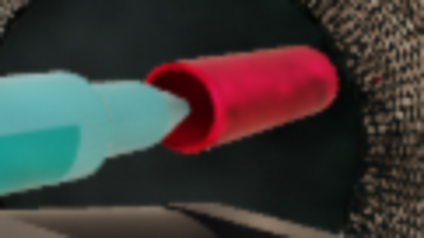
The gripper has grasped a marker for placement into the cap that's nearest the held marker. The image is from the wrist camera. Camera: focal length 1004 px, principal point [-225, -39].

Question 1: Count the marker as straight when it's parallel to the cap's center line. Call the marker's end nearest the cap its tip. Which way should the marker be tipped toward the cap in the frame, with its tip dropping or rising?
rising
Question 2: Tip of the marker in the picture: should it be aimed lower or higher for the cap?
higher
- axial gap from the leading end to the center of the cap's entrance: 6.0 mm
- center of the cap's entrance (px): [178, 107]
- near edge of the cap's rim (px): [212, 100]
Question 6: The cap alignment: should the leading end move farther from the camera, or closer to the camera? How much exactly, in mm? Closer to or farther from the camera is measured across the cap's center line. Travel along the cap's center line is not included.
4.9 mm farther
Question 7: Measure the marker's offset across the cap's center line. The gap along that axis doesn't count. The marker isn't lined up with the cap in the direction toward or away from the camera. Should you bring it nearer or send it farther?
Farther
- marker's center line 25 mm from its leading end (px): [102, 119]
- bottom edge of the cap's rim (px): [190, 146]
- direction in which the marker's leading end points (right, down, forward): [0.76, 0.02, 0.65]
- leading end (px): [182, 108]
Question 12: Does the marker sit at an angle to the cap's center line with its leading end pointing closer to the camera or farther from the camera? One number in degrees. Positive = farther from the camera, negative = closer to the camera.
+7
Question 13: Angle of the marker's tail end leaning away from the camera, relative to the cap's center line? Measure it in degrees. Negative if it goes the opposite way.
-7
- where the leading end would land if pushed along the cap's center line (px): [202, 103]
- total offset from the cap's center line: 4.9 mm
